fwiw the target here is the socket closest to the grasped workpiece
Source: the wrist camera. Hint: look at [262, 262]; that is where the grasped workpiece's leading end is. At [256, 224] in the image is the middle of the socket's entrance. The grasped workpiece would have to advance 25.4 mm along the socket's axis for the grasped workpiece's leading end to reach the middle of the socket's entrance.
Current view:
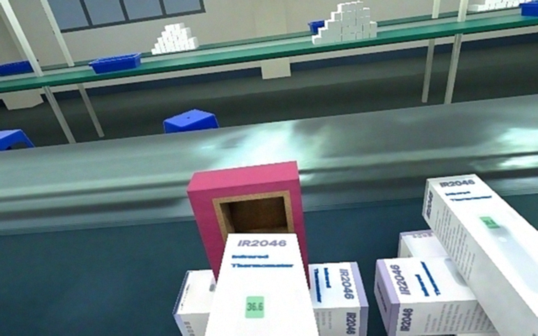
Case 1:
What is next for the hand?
Tilt the grasped workpiece's back end 14° farther from the camera, pivoting on its leading end. Twist it 8° counterclockwise, as seen from its back end. Shift the grasped workpiece 5.7 mm left and 13.5 mm closer to the camera. Then push it straight in.

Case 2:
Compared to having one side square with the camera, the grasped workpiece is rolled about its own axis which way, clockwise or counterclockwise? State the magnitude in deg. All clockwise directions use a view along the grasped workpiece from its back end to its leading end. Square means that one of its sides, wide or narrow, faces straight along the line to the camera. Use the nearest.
0°
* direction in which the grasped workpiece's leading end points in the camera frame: [-0.02, -0.26, 0.96]
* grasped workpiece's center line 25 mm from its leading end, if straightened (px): [261, 291]
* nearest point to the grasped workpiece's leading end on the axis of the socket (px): [254, 248]
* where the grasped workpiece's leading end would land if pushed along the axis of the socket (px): [262, 238]
